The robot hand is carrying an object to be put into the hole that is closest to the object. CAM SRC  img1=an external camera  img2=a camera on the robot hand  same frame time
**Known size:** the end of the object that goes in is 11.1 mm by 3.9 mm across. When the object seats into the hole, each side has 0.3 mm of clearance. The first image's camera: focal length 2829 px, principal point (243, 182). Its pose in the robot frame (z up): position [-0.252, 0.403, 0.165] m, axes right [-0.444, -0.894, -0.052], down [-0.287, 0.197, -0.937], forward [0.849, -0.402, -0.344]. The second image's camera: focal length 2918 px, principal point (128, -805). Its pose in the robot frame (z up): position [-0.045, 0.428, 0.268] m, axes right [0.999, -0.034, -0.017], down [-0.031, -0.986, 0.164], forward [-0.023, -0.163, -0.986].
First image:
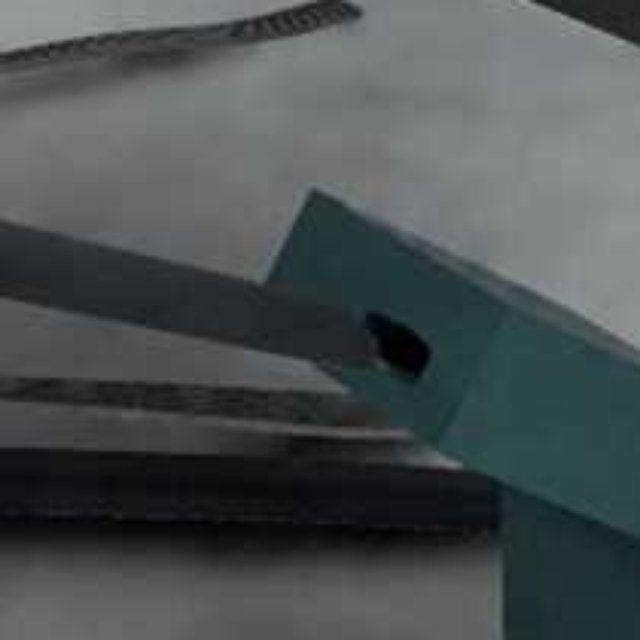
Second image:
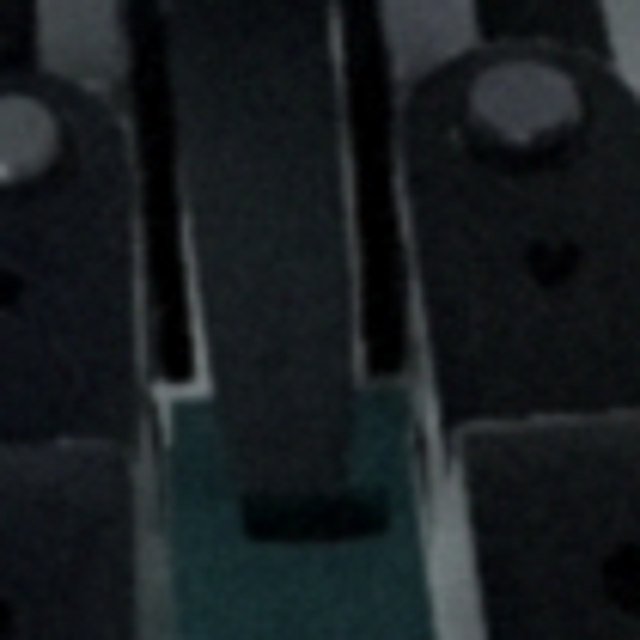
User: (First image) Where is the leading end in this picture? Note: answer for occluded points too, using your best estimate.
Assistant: (357, 337)
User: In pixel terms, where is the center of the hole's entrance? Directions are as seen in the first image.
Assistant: (392, 345)
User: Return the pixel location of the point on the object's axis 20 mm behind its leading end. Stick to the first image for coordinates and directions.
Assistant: (176, 294)
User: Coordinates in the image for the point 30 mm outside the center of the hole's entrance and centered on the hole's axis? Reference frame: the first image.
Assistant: (141, 235)
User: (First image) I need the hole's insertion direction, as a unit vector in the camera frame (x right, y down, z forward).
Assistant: [0.76, 0.35, 0.55]
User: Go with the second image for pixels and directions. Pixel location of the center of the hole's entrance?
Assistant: (313, 514)
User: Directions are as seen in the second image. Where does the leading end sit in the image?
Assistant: (288, 481)
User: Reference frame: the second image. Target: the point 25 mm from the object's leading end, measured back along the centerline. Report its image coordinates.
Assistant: (275, 284)
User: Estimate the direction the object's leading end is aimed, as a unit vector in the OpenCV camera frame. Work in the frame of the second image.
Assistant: [0.07, 0.82, 0.57]
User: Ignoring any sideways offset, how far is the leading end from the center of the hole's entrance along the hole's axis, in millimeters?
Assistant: 5 mm
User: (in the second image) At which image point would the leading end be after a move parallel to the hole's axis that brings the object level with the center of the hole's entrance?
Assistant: (290, 510)
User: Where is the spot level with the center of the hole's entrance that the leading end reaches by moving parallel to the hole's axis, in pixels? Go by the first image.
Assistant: (400, 356)
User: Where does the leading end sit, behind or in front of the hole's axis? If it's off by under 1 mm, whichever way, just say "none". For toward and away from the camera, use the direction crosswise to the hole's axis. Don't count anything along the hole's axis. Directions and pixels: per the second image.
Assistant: none
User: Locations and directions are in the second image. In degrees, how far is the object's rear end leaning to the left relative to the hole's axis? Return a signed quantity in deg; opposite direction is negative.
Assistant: 0
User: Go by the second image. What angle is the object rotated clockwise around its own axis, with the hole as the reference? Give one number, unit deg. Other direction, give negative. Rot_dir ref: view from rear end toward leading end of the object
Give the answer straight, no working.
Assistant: 5
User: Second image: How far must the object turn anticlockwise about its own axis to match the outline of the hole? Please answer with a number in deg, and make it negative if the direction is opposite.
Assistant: 5
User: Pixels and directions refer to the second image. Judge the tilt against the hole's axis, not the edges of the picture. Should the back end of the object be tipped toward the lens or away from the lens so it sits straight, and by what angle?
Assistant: Toward the lens, 9°
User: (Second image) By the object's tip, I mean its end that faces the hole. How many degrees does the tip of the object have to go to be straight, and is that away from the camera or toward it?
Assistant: 9°, away from the camera
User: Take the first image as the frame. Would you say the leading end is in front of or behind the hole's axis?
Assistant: in front
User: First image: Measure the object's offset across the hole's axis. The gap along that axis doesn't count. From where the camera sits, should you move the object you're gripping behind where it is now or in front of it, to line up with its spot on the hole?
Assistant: Behind
